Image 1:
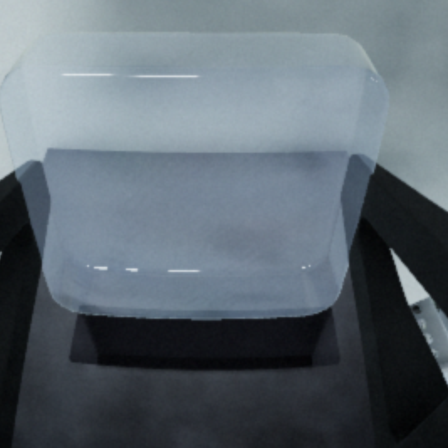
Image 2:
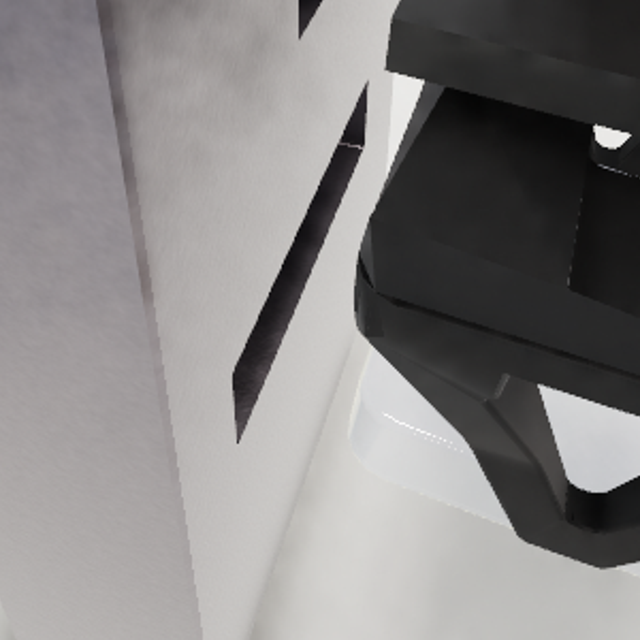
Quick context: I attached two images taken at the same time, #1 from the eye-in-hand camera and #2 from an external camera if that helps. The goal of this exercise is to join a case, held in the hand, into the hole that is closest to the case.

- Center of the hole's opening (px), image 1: x=205, y=339
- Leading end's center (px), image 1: x=194, y=295
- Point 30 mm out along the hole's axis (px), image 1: x=205, y=287
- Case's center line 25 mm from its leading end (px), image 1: x=194, y=232
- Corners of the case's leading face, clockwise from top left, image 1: x=79, y=267, x=311, y=269, x=320, y=316, x=68, y=314
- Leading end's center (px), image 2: x=398, y=267
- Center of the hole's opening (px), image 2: x=311, y=237
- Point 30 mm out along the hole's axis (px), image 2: x=470, y=277
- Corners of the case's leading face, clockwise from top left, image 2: x=443, y=126, x=429, y=179, x=341, y=444, x=354, y=390
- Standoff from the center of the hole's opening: 16.2 mm
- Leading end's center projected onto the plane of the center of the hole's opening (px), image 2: x=316, y=246
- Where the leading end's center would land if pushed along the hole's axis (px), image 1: x=195, y=322
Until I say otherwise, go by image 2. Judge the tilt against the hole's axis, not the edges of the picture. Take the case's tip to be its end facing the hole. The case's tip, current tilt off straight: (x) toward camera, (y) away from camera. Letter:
x
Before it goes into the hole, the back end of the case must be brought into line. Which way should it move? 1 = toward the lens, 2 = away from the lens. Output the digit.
1
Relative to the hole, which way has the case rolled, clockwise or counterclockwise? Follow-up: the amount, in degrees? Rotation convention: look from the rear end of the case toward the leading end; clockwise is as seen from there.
1° counterclockwise
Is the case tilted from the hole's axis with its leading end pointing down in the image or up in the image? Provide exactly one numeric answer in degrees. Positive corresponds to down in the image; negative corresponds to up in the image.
-4
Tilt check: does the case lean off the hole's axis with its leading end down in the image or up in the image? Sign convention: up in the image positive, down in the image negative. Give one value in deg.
4
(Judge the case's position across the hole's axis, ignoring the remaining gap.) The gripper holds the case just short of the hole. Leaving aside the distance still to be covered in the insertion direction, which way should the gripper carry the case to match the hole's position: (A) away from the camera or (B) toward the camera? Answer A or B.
B
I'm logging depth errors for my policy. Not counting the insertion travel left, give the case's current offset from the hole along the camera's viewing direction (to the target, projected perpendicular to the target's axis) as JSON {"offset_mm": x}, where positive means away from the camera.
{"offset_mm": 6.1}
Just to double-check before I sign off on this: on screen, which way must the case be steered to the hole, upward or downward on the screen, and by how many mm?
Upward, 1.4 mm
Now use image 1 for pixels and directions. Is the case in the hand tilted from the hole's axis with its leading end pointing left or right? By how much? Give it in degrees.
0°
